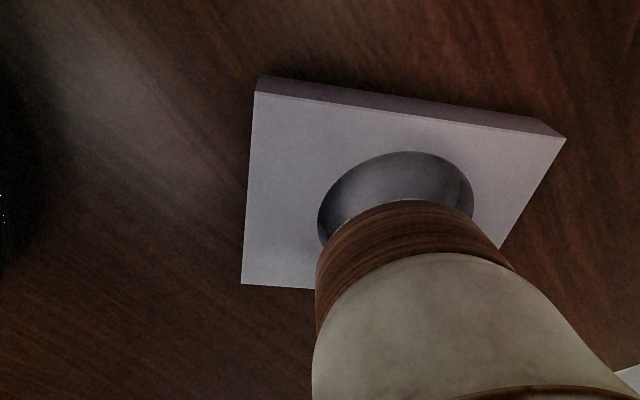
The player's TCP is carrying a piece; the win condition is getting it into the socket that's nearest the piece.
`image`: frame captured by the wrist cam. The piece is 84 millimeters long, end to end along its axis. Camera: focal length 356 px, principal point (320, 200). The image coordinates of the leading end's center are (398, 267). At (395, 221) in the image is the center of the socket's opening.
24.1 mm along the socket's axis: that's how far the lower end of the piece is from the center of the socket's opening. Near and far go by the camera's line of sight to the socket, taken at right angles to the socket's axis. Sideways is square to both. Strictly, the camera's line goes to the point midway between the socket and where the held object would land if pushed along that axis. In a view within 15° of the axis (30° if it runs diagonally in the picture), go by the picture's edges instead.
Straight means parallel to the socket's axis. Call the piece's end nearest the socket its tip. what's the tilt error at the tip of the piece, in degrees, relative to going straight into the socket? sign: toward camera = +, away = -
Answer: -8°
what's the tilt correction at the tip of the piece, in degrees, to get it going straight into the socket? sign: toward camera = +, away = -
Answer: +8°
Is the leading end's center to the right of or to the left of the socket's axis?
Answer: Left
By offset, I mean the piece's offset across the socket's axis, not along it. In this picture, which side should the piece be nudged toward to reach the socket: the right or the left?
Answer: It should be nudged toward the right.
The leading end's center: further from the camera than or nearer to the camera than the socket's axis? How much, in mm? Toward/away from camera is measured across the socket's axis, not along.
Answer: Further, 3.0 mm
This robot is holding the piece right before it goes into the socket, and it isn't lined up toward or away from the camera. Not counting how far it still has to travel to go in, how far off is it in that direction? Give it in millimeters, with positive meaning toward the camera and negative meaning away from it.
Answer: -3.0 mm
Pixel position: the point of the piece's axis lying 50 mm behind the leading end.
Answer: (439, 376)
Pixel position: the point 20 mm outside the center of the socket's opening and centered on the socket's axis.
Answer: (406, 251)
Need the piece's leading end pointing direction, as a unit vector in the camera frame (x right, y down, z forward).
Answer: [-0.04, -0.45, 0.89]
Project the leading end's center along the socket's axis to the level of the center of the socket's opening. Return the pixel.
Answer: (385, 229)
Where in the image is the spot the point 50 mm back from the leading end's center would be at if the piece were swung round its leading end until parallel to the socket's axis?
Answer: (438, 390)
